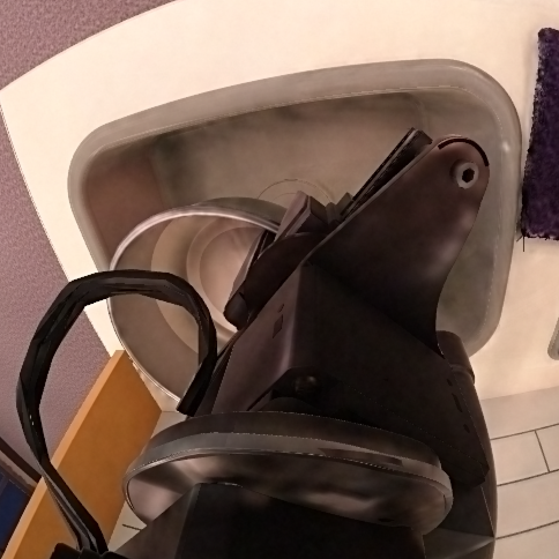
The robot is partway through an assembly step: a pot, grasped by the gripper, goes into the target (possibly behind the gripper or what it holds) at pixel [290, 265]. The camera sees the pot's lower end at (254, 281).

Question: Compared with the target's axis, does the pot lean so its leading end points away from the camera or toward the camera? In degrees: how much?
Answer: 1.6° away
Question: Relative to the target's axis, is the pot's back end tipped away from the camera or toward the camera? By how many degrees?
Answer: 1.6° toward
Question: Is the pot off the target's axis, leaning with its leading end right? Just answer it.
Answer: yes
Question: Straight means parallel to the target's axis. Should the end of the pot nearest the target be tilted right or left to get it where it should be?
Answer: left
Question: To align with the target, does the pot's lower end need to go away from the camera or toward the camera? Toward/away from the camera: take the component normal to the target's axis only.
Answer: toward
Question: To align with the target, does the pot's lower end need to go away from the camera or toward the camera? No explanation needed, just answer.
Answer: toward
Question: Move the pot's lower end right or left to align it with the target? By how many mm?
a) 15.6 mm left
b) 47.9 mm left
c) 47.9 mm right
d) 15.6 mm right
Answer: d
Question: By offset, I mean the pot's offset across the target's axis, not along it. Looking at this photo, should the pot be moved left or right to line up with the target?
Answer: It should be moved right.
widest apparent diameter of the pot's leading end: 160 px
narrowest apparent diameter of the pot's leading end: 132 px
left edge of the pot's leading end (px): (181, 258)
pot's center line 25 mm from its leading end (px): (240, 308)
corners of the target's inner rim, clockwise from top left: (63, 160), (505, 83), (478, 357), (160, 373)
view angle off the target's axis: 31.6°
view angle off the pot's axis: 34.8°
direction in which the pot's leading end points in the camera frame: [0.22, -0.49, 0.84]
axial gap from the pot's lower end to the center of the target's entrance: 4.3 mm
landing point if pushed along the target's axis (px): (256, 277)
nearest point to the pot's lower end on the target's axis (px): (289, 269)
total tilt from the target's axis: 5.3°
